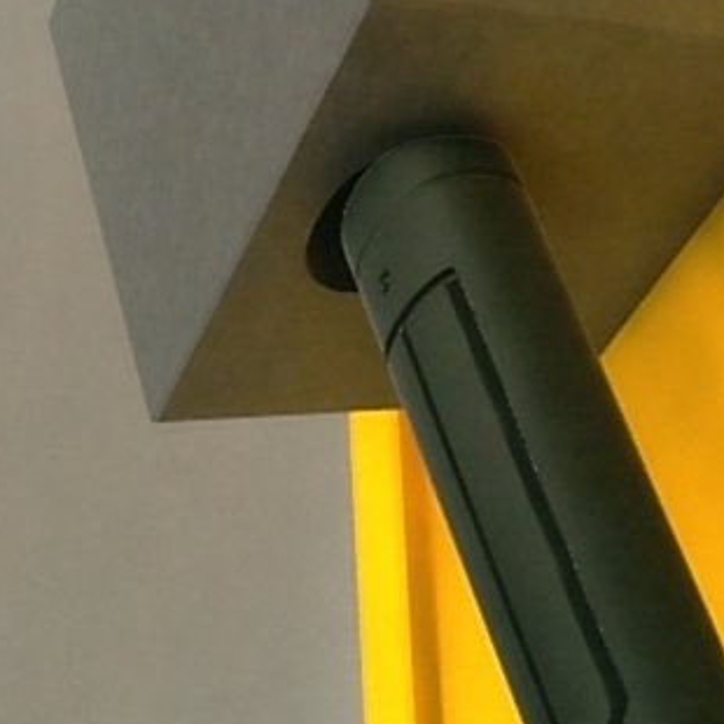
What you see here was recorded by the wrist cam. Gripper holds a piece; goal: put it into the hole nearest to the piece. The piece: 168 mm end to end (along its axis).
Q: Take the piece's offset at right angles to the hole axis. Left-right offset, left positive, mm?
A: -2.8 mm
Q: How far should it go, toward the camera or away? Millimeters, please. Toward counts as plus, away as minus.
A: -5.1 mm
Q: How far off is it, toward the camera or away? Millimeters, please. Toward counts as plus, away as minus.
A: +5.1 mm
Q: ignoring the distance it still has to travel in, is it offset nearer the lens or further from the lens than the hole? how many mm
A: nearer the lens, 5.1 mm
